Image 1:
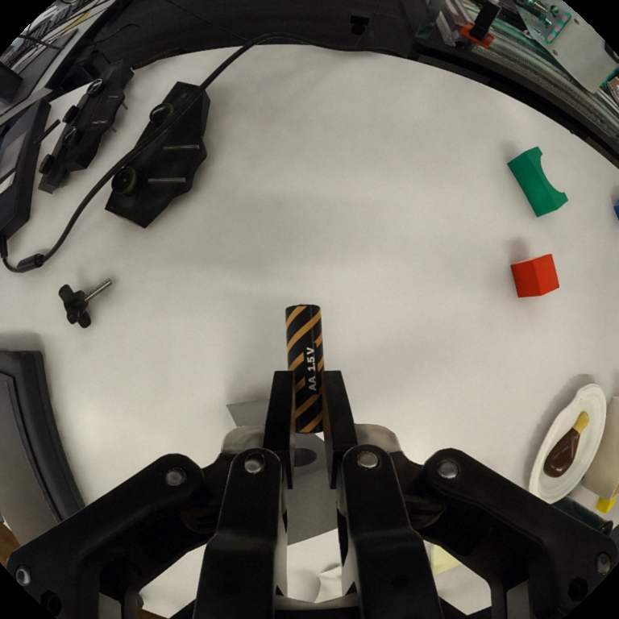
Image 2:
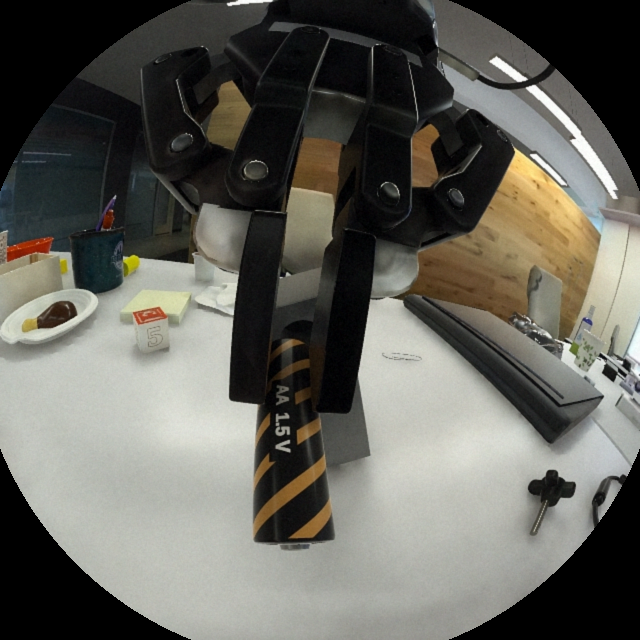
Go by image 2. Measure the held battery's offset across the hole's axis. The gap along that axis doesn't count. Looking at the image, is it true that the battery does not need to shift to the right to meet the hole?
No

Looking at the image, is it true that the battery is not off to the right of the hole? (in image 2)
Yes

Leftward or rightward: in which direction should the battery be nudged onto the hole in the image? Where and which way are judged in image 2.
Rightward

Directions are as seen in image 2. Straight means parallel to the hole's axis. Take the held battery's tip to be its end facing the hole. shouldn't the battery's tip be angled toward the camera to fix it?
no

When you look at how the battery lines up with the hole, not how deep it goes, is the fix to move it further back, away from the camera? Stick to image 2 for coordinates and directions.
Yes

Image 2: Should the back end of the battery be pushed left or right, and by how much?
Right, 3.0°

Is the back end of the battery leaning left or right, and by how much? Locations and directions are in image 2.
Left, 3.0°

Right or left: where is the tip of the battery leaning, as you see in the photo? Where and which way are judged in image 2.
right
